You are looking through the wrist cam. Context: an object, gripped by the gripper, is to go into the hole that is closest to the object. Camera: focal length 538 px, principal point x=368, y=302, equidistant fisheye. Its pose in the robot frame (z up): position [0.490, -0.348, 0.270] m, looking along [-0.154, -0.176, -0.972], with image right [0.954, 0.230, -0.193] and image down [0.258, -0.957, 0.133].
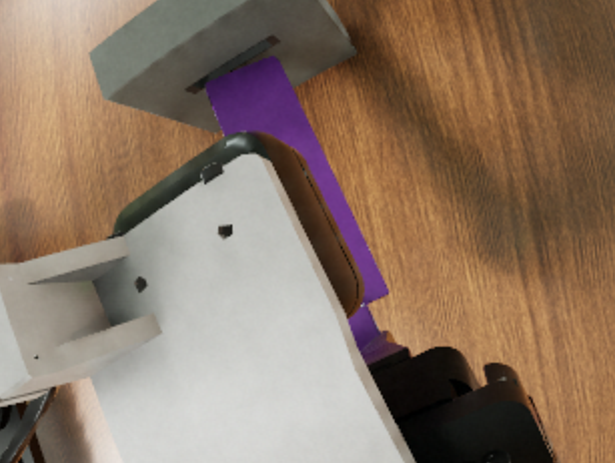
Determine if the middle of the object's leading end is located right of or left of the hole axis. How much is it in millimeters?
right, 2.4 mm

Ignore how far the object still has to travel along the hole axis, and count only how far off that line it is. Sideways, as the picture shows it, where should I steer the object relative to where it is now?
Further left

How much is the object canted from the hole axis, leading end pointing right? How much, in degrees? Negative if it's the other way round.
0

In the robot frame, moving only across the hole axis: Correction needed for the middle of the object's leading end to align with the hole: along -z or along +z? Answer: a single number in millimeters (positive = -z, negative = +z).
-0.7

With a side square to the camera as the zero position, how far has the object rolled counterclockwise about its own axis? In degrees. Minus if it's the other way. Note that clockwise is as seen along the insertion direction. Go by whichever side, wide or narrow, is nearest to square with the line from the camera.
-4

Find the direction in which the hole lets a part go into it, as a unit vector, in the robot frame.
[-0.63, 0.78, 0.00]

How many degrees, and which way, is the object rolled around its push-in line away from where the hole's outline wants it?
20° clockwise.

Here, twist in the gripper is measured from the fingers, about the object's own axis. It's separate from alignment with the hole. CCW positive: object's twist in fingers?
-20°

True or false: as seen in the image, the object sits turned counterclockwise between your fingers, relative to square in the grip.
False

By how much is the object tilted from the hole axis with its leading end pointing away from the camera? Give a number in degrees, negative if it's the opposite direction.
7

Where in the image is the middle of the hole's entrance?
x=231, y=65

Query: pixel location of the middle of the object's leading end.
x=239, y=69

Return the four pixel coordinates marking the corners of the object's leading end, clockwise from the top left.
x=204, y=82, x=274, y=54, x=274, y=57, x=205, y=85

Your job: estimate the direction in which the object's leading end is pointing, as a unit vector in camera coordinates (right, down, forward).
[-0.42, -0.90, 0.08]

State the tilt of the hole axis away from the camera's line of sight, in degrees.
63°

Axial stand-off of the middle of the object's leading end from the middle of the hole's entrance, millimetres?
3.5 mm

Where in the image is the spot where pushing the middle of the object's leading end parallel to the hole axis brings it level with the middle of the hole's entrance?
x=236, y=62

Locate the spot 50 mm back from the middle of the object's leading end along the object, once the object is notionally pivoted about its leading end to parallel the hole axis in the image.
x=284, y=168

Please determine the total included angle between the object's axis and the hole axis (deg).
7°
